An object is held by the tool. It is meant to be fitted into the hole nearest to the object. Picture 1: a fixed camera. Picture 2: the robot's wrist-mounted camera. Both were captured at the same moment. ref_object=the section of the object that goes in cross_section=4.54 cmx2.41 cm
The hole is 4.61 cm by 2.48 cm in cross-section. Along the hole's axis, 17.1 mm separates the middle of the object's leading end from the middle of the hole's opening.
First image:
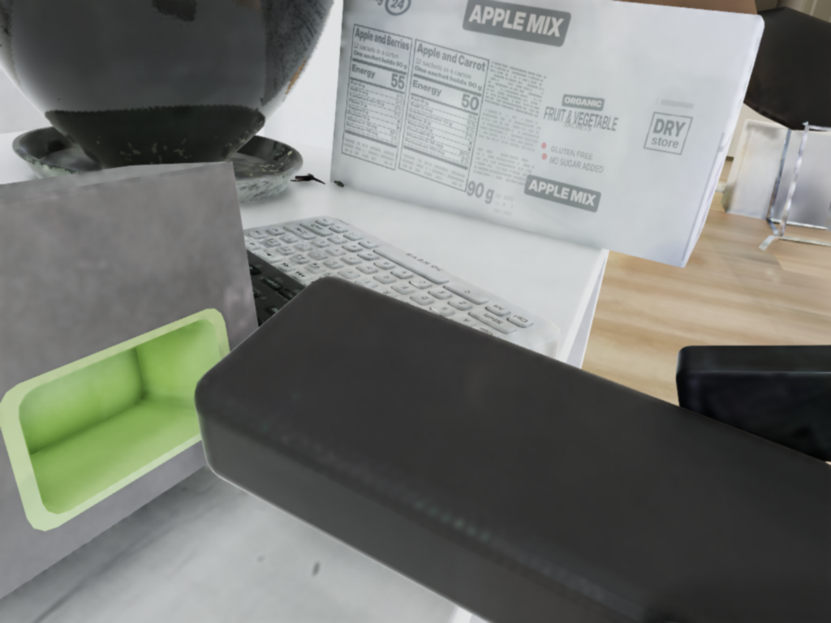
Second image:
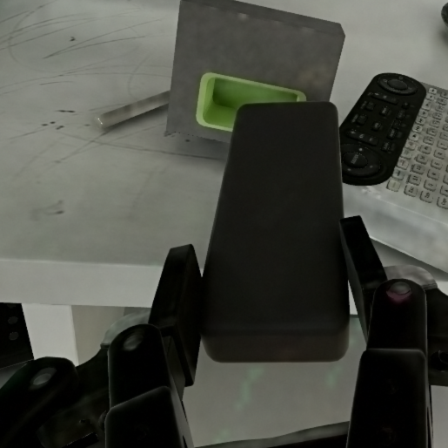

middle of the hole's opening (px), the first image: (139, 407)
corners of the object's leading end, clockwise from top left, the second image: (241, 101), (332, 98), (333, 136), (247, 138)

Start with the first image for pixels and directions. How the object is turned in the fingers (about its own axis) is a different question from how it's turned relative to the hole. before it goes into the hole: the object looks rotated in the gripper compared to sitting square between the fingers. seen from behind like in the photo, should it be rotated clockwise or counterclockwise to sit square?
counterclockwise

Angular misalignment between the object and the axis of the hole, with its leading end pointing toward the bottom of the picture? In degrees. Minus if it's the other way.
-13

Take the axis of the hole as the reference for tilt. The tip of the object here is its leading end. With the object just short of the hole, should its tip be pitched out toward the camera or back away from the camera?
Back away from the camera

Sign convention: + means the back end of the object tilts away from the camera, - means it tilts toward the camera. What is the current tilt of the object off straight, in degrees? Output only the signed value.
+11
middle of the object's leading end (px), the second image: (288, 119)
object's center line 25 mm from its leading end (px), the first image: (364, 407)
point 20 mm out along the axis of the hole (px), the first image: (211, 422)
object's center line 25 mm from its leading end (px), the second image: (286, 155)
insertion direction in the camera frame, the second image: [0.01, -0.41, 0.91]
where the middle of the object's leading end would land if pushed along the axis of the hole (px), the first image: (204, 352)
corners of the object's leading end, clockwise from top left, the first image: (185, 382), (317, 271), (320, 345), (201, 461)
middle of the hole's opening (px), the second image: (250, 108)
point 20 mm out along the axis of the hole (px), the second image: (246, 123)

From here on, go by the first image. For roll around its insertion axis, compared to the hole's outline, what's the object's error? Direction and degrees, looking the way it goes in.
Counterclockwise 15°

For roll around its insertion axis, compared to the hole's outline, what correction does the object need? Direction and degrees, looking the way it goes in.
Clockwise 15°

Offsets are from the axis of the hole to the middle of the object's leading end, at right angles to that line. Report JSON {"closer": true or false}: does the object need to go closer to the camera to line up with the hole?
{"closer": true}

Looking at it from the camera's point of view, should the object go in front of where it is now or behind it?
front
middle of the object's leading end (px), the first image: (262, 361)
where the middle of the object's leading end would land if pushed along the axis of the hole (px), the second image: (289, 107)

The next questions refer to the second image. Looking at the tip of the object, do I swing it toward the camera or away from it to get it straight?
Away

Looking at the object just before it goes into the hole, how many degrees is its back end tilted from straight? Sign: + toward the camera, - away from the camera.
-17°

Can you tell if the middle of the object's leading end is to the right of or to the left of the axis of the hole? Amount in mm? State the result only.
19 mm right
